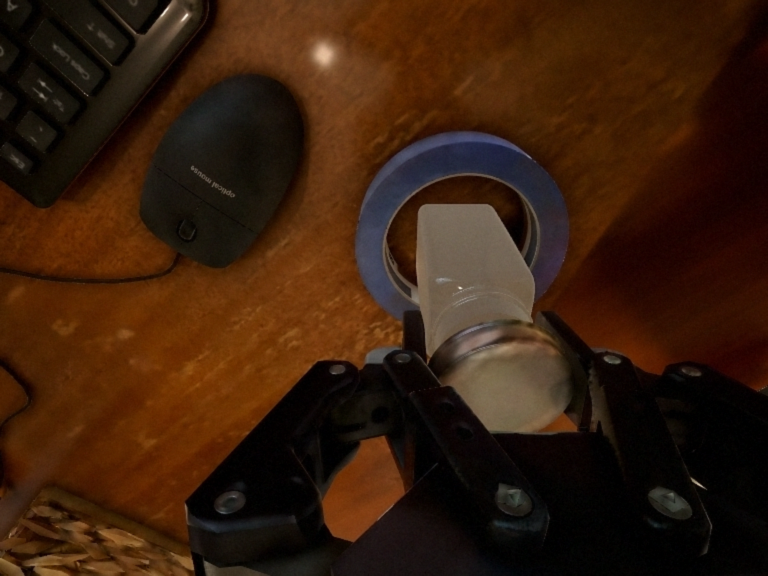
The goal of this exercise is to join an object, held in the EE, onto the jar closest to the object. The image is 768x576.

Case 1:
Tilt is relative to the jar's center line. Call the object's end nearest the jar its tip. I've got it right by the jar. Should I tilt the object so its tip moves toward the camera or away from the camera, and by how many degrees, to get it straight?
Tip away from the camera, 4°
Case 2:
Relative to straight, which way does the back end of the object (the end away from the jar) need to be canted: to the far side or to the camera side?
Camera side
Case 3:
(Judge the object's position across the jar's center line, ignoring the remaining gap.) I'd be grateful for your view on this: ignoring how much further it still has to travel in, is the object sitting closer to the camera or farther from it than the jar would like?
closer
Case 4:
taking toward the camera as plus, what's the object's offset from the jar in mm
+5.4 mm
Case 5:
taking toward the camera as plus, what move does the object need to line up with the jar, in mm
-5.4 mm
